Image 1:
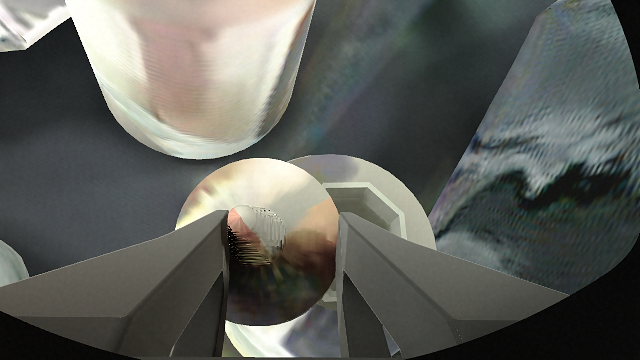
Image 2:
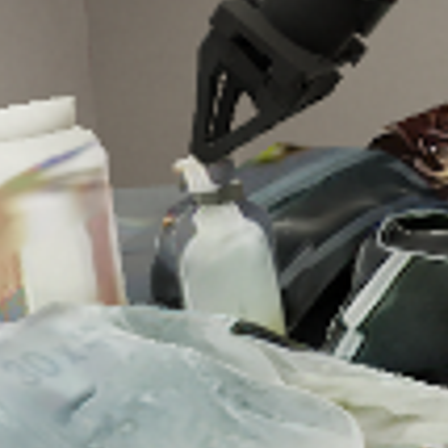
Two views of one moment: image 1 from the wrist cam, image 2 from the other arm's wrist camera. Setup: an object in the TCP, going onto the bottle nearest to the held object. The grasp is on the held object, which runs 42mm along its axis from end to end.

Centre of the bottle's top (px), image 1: (350, 237)
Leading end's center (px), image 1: (264, 246)
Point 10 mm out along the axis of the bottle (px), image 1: (359, 229)
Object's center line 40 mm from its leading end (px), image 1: (241, 218)
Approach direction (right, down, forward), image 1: [-0.16, 0.29, 0.94]
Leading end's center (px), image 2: (205, 182)
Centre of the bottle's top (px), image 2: (217, 183)
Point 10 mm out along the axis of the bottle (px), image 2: (216, 168)
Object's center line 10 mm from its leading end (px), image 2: (204, 167)
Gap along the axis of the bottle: 4.8 mm
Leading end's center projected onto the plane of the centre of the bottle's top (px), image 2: (206, 190)
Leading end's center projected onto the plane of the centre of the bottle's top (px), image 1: (262, 250)
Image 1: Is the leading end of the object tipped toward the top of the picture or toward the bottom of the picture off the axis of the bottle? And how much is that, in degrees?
Up, 4°
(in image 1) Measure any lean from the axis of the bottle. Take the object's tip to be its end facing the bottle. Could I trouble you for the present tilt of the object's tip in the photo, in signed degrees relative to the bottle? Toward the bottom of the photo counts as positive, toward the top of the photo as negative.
-4°
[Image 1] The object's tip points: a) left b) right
b
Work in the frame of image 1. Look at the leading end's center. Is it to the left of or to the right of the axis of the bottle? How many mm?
Left, 22.3 mm
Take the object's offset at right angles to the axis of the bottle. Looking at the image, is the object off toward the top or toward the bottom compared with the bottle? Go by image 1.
It's off toward the bottom of the image.
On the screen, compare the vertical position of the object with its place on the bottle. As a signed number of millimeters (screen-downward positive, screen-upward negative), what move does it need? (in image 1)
-4.0 mm
